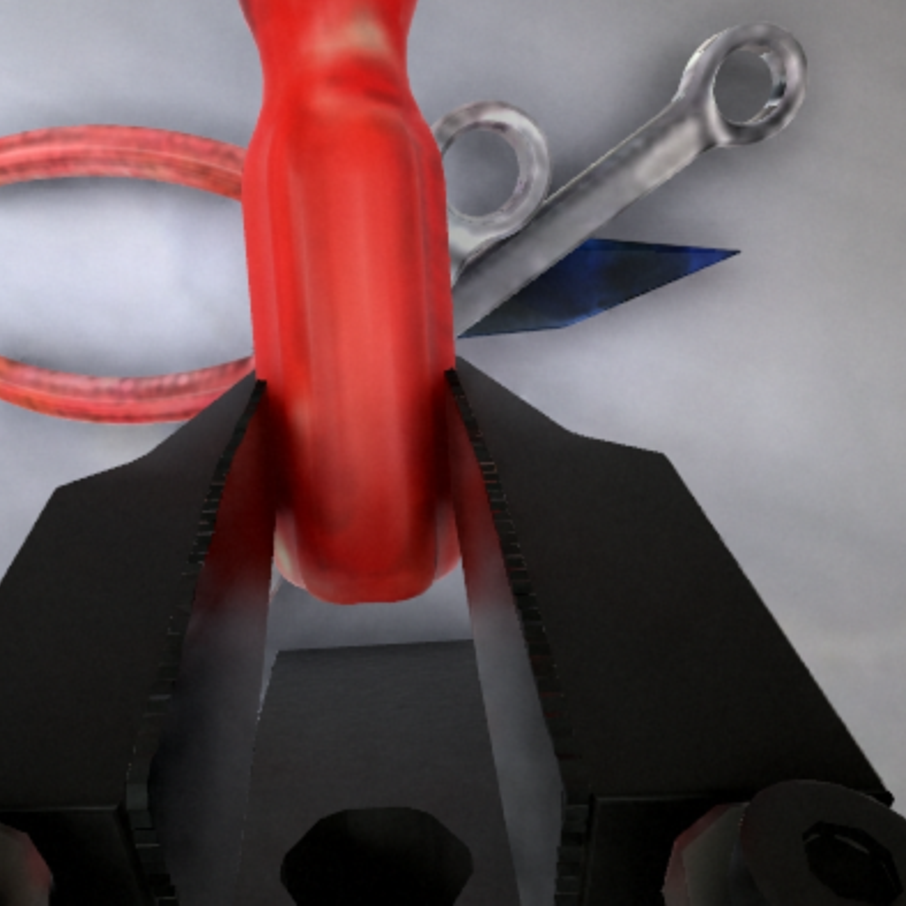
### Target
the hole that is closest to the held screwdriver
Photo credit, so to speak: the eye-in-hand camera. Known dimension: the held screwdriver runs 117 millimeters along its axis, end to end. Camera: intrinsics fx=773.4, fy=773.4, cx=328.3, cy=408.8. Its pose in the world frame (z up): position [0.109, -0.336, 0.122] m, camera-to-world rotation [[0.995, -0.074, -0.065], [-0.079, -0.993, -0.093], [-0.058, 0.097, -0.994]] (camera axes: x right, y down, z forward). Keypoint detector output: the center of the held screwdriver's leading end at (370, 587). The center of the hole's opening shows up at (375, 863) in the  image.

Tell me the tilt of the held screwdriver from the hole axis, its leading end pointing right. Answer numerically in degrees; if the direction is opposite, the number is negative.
-1
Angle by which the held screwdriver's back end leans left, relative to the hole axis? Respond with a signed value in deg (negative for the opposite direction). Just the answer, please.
-1
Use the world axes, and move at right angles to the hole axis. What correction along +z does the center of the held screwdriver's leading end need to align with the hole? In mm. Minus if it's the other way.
-1.9
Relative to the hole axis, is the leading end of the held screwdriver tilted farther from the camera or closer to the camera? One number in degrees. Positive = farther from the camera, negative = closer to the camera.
0
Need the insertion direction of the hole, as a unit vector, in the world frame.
[0.00, -1.00, 0.00]
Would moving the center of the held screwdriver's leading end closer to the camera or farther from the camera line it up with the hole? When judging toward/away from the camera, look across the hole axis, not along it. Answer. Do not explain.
Farther
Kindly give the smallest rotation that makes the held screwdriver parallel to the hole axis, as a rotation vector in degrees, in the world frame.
[0, 0, 1]
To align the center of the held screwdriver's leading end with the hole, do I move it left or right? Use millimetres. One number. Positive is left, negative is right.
1.8
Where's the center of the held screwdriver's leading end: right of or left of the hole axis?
Right
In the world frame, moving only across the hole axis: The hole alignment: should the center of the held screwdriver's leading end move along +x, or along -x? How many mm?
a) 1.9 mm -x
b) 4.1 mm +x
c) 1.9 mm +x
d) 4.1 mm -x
a
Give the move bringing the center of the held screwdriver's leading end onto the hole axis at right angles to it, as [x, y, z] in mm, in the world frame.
[-1.9, 0.0, -1.9]
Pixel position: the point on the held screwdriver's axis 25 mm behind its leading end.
(354, 359)
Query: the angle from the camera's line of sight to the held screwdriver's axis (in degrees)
71
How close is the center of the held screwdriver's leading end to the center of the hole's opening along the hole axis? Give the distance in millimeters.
33.4 mm
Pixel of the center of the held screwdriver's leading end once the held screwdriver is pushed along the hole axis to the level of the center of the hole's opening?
(392, 874)
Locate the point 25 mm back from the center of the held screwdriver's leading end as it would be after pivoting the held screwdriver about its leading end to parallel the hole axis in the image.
(352, 359)
